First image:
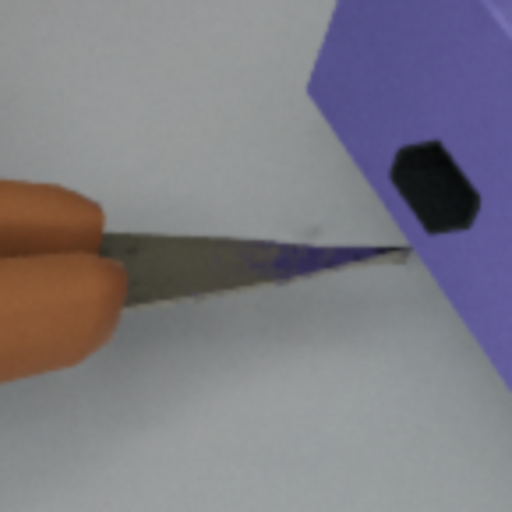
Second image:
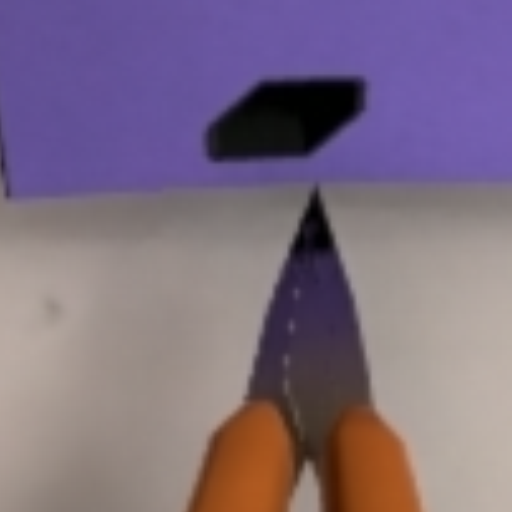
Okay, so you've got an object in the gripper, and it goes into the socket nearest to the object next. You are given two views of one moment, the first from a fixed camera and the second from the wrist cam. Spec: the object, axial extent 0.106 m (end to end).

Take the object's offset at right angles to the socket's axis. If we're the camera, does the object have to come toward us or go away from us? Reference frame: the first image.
toward us
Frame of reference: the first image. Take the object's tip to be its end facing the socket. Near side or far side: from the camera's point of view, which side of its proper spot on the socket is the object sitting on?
Far side
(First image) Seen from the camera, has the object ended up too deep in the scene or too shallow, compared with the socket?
Too deep
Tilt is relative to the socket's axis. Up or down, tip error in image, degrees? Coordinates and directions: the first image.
Down 4°
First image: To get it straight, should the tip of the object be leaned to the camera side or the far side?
Lean it 4° to the far side.
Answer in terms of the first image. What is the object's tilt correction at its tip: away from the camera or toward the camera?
The tip needs 4° away from the camera.
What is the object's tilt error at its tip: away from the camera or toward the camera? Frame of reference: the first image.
The tip is off by 4° toward the camera.
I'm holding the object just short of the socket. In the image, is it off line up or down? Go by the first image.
down
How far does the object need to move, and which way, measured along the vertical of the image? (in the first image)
5.6 mm toward the top
